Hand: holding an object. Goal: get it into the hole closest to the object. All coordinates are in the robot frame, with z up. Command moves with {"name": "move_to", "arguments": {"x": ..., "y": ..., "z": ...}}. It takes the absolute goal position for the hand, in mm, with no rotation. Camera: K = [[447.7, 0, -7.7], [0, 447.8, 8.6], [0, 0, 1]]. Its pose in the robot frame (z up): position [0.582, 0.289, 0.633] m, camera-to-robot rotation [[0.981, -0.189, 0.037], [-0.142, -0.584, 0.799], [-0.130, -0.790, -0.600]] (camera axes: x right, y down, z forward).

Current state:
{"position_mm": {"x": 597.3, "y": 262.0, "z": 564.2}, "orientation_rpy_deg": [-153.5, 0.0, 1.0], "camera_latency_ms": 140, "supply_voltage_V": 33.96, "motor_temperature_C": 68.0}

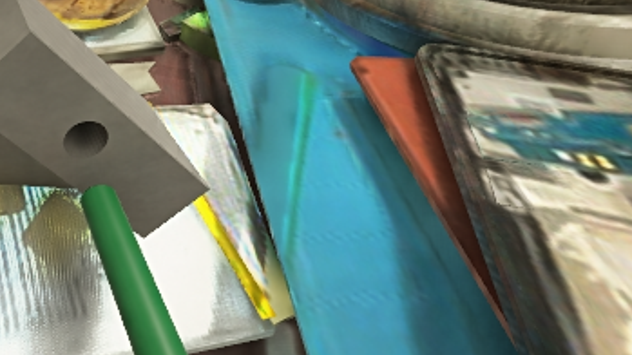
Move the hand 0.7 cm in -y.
{"name": "move_to", "arguments": {"x": 597.3, "y": 255.0, "z": 564.2}}
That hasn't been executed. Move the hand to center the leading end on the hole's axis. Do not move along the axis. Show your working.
Now at {"x": 597.3, "y": 262.0, "z": 564.2}
Move by {"x": 0.2, "y": 1.8, "z": 7.8}
x: 597.3 + 0.2 = 597.5
y: 262.0 + 1.8 = 263.8
z: 564.2 + 7.8 = 572.0
Final answer: {"name": "move_to", "arguments": {"x": 597.5, "y": 263.8, "z": 572.0}}
